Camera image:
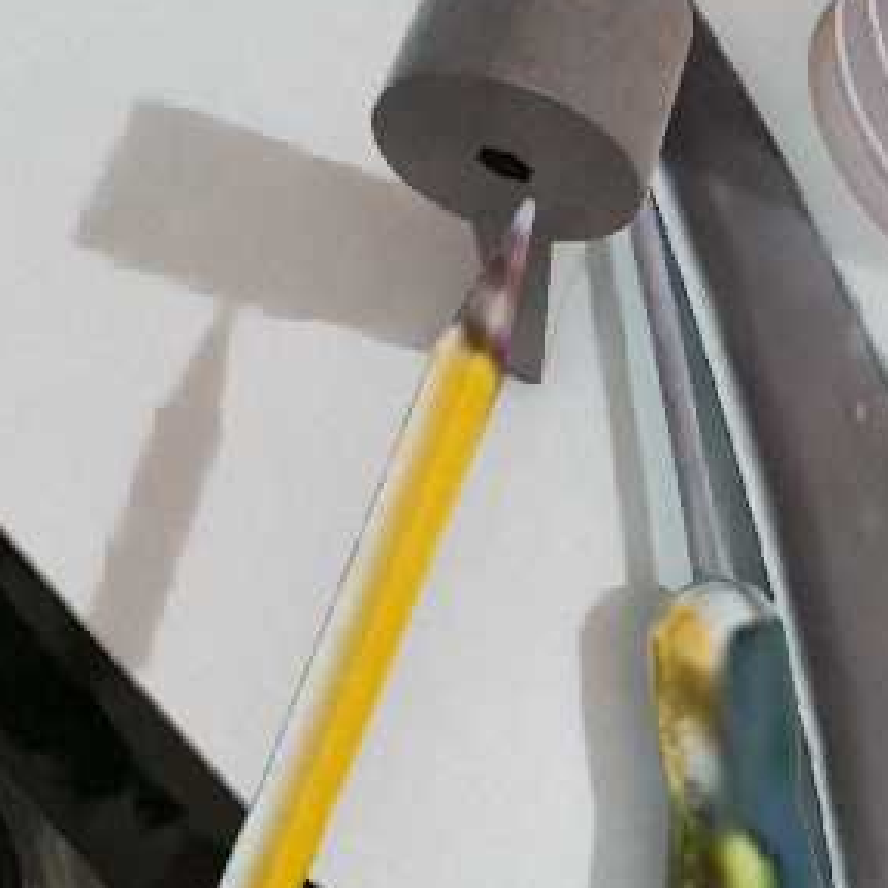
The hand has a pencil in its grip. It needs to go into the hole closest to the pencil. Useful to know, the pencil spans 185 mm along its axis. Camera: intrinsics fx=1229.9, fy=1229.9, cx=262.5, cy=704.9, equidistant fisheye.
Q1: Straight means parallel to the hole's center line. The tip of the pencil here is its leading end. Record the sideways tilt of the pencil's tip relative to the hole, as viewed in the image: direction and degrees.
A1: Right, 1.7°
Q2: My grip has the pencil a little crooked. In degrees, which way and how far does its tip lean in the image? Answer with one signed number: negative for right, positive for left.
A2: -1.7°
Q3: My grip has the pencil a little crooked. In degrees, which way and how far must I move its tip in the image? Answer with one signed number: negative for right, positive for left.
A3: 1.7°
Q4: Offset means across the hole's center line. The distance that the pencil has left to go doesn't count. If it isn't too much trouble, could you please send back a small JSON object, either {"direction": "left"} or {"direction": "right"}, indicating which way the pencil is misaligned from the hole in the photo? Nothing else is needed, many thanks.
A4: {"direction": "right"}
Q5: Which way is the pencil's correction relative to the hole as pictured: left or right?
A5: Left
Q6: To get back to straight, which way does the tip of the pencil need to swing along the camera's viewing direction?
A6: Away from the camera
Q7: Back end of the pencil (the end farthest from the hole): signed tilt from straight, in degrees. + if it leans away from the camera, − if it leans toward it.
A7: 6.4°
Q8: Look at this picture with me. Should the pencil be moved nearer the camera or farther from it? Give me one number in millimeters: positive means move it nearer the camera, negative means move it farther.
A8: +5.6 mm
